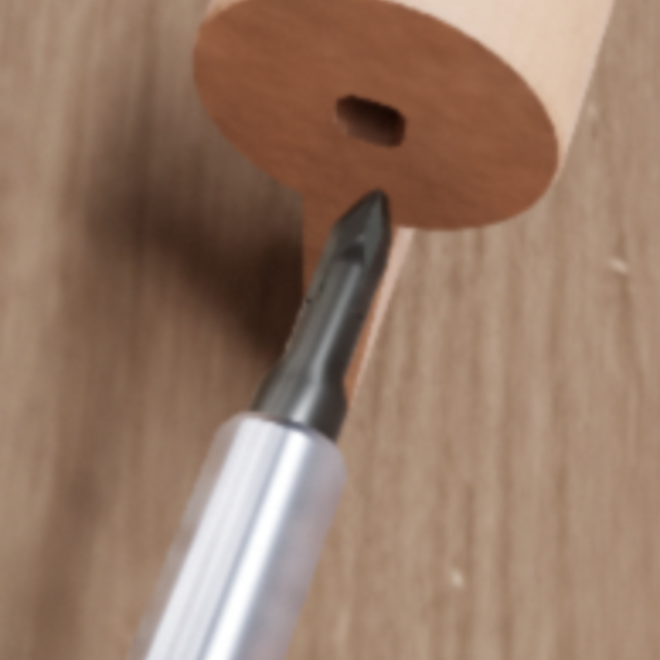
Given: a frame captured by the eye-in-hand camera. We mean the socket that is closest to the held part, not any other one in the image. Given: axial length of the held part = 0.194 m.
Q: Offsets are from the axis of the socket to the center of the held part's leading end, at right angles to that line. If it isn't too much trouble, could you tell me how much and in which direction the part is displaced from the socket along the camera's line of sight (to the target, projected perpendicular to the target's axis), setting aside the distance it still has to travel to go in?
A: 3.1 mm toward the camera
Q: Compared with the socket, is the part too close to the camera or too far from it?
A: Too close
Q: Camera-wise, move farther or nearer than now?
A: Farther
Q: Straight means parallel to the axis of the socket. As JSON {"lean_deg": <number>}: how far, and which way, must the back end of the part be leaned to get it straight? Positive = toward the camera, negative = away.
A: {"lean_deg": -2}
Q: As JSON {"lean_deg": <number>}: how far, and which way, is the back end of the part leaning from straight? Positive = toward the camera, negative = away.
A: {"lean_deg": 2}
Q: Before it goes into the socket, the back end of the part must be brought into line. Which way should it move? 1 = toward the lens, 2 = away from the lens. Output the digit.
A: 2
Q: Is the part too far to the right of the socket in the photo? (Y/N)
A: Y
